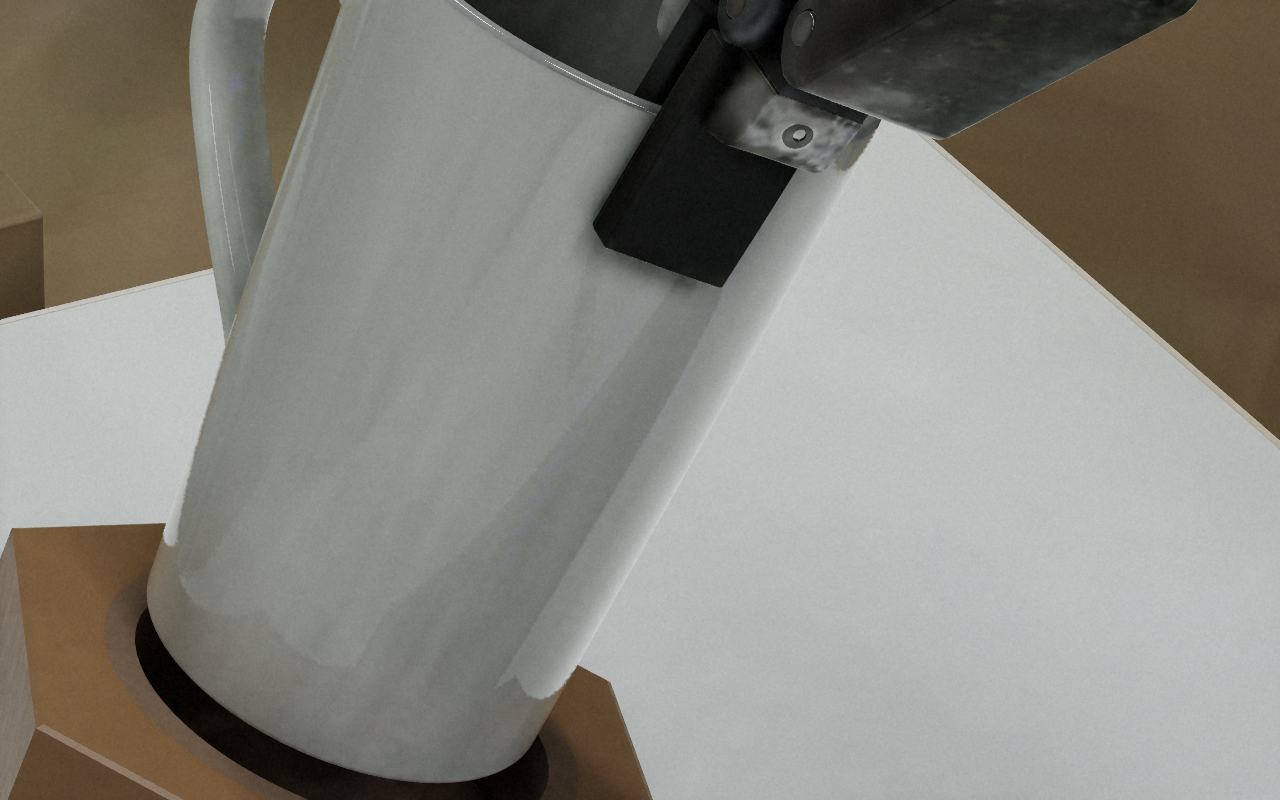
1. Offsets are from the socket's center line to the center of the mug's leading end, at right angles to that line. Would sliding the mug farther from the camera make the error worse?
Yes
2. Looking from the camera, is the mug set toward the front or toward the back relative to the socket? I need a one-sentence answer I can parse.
It is set toward the back.
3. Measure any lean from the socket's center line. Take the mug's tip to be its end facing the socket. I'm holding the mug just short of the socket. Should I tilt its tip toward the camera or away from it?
Toward the camera.
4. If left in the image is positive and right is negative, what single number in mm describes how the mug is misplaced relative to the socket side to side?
+3.1 mm
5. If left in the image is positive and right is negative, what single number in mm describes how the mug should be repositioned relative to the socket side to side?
-3.1 mm
